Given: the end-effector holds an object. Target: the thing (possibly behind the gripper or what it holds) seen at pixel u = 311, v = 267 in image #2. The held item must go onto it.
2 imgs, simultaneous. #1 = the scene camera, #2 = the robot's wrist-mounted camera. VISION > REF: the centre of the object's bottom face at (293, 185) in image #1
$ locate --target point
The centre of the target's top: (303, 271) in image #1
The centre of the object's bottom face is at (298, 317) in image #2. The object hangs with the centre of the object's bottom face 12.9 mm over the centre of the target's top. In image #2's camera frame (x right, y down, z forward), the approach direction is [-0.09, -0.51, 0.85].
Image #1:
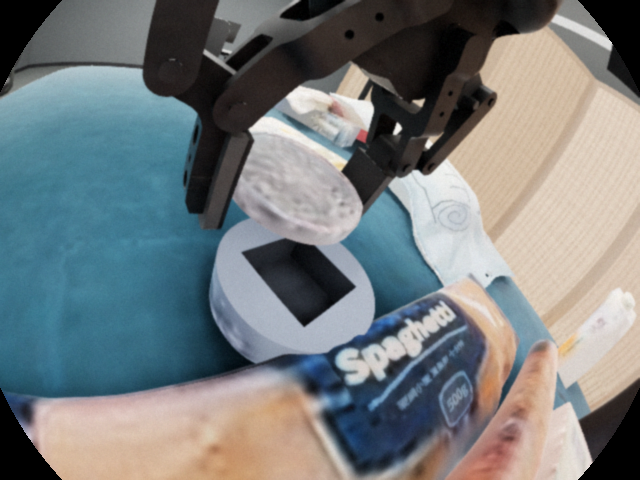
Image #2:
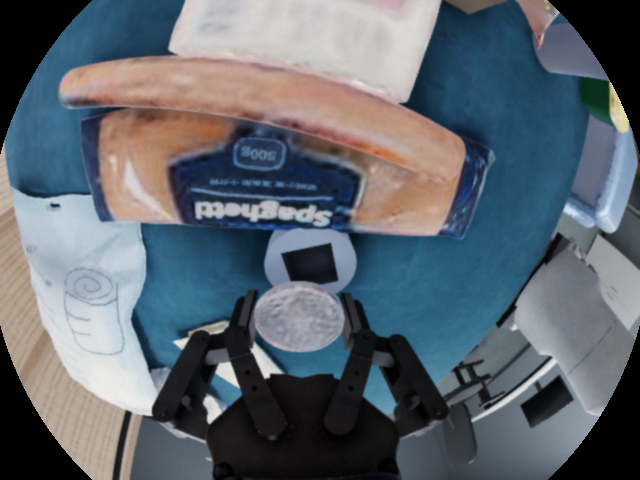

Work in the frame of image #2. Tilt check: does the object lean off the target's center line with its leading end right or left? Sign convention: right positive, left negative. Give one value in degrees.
0
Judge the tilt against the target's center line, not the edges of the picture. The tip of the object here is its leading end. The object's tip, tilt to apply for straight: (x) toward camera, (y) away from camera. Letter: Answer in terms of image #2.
x
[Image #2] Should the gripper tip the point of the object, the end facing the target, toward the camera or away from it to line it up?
Toward the camera
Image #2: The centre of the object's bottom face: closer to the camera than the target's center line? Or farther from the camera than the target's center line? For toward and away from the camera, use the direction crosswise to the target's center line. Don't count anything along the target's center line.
Farther
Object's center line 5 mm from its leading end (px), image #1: (298, 176)
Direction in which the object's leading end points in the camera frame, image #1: [-0.52, 0.61, 0.60]
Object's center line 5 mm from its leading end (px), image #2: (299, 322)
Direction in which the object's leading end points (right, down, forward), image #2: [-0.08, -0.39, 0.92]
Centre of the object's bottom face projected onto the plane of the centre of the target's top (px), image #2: (298, 304)
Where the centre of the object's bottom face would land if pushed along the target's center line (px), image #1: (281, 210)
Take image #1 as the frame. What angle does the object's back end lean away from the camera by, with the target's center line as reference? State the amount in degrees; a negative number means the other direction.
-5
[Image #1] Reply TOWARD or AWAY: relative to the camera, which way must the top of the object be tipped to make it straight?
AWAY
